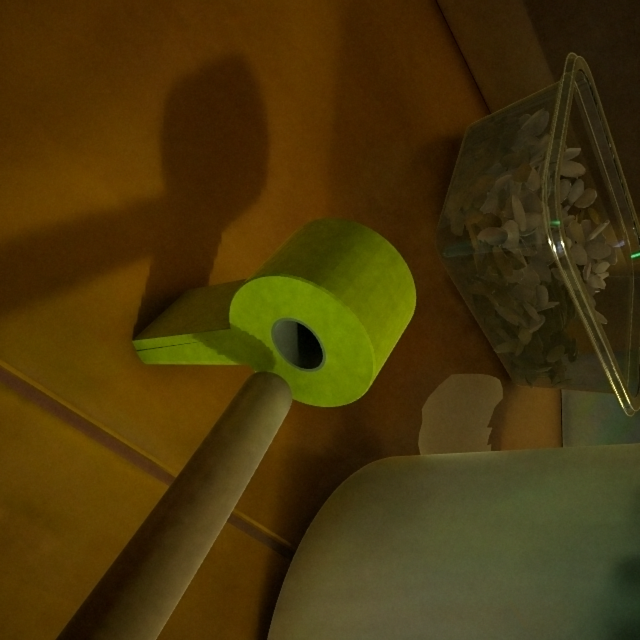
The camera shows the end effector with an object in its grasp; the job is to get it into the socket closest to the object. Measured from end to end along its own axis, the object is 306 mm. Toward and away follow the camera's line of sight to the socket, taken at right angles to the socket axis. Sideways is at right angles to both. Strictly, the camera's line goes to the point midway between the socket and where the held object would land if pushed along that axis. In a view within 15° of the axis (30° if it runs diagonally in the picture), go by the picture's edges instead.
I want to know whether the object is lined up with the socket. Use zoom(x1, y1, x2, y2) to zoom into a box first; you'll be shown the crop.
zoom(160, 300, 390, 530)
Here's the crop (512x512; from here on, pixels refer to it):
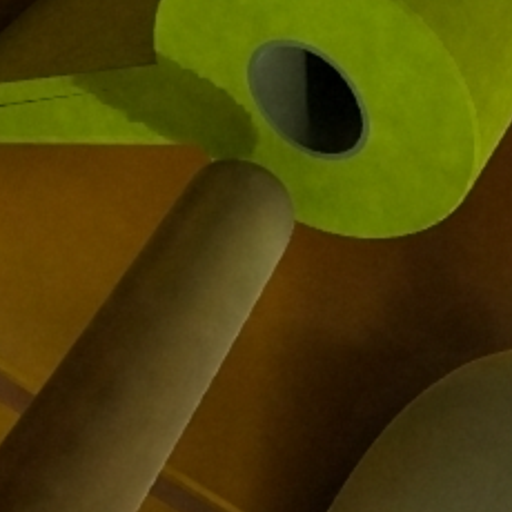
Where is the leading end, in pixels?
(250, 194)
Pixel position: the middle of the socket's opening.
(307, 100)
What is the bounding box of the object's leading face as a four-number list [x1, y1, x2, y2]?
[201, 150, 299, 237]
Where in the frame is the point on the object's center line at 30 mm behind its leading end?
(126, 393)
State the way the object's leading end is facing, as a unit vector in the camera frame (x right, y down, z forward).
[0.30, -0.49, 0.82]
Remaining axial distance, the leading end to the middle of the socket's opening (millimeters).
7 mm
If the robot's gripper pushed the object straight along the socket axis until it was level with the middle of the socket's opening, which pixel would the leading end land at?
(281, 153)
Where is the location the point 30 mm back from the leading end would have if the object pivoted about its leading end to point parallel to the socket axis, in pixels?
(84, 409)
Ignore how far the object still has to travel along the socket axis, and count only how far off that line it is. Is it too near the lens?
No
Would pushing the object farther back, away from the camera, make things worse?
Yes
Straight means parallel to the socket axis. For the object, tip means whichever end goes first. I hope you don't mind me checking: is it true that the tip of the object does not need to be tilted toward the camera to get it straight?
No
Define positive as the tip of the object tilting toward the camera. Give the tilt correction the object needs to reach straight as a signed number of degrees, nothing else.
11
